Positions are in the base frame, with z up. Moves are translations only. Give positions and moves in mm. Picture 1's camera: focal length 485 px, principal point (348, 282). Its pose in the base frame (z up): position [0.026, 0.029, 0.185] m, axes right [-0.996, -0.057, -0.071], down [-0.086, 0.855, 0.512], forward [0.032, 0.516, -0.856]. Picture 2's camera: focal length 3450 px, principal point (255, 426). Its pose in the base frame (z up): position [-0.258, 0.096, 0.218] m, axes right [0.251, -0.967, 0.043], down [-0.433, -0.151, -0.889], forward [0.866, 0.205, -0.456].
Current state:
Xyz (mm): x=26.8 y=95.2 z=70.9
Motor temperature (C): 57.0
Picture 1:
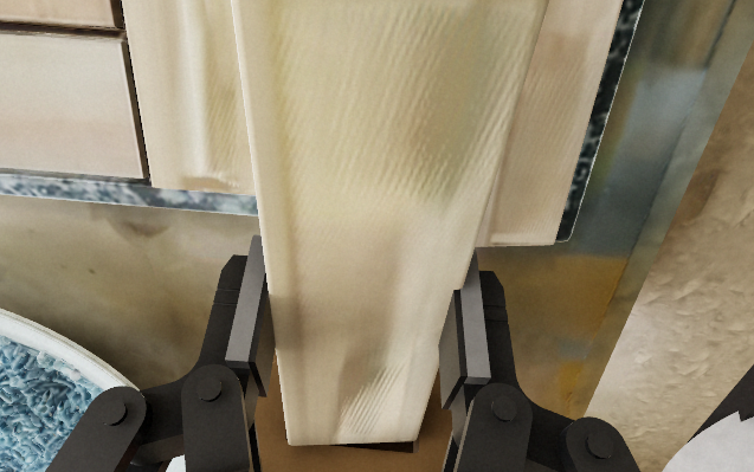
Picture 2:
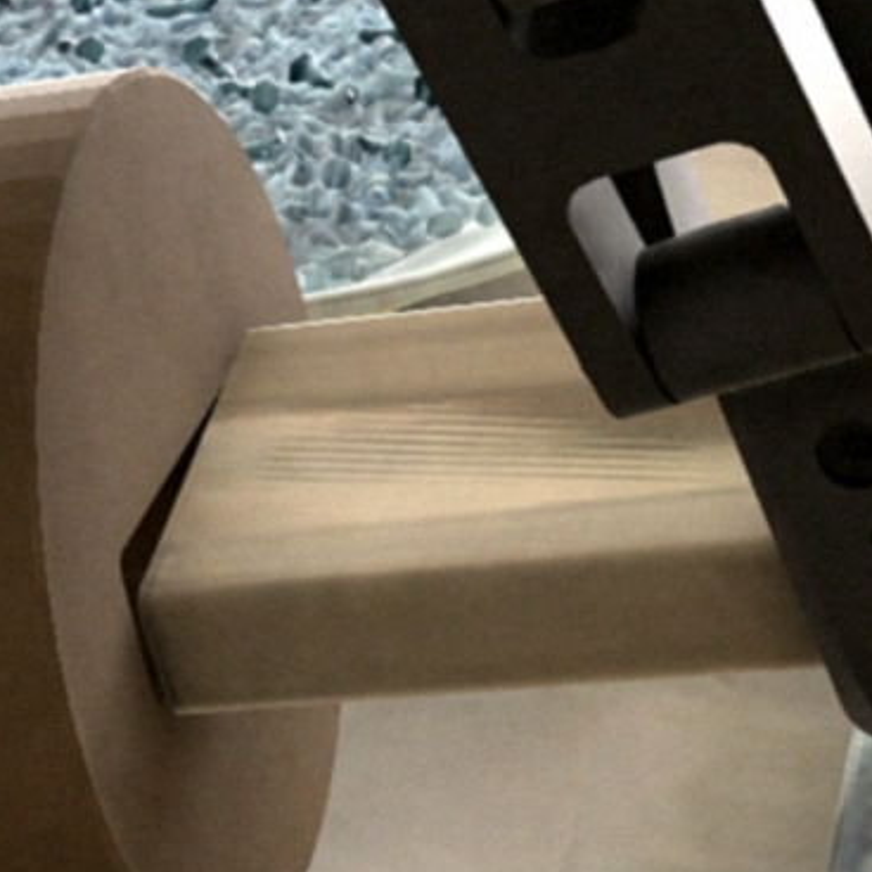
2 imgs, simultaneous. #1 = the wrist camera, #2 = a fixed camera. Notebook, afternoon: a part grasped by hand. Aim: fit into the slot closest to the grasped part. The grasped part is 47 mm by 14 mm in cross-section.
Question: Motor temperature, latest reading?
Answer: 57.0 C
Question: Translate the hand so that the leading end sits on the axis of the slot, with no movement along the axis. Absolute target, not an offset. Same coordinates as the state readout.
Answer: x=26.3 y=95.3 z=71.2
